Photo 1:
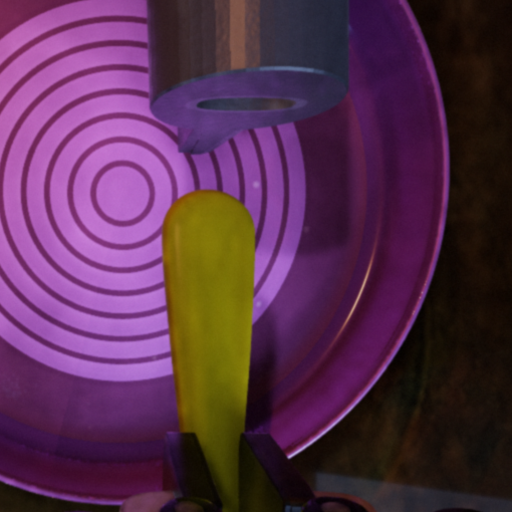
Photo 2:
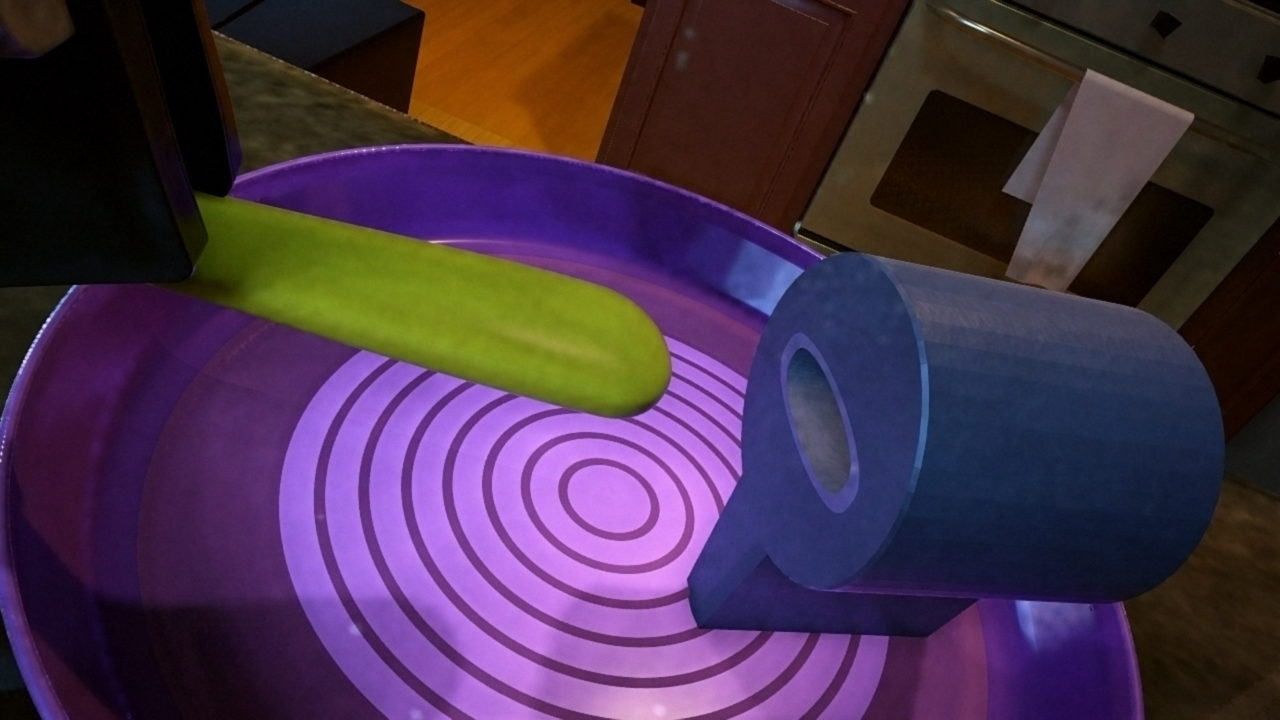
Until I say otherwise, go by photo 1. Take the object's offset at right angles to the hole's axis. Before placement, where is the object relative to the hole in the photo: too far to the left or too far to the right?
It's too far to the left.

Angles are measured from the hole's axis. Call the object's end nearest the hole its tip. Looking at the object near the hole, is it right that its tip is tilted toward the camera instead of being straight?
No
